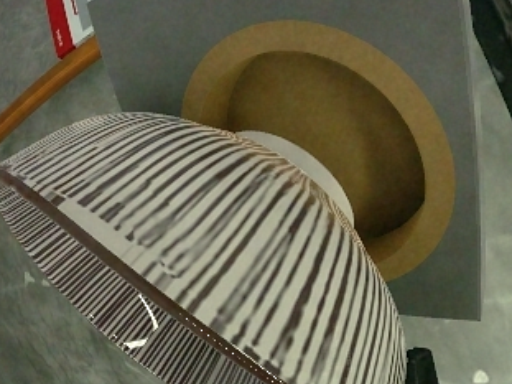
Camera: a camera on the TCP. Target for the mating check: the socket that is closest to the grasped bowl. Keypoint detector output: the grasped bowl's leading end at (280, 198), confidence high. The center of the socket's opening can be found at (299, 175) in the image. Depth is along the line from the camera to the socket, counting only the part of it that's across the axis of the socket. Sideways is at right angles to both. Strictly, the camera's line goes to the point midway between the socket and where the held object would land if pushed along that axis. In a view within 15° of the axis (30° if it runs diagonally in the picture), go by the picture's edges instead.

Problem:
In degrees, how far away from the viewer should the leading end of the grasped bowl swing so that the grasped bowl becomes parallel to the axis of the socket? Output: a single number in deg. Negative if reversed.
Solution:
+10
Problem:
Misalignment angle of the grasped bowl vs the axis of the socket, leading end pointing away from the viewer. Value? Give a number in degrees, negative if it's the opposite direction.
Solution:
-10
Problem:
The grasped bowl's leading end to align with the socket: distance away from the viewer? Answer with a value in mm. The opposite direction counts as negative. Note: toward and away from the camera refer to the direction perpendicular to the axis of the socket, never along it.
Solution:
-8
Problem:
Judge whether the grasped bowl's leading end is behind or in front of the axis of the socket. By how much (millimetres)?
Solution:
8 mm behind
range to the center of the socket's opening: 11.9 cm
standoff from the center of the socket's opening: 5 mm
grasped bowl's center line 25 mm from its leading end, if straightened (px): (237, 250)
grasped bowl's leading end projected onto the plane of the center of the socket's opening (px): (287, 189)
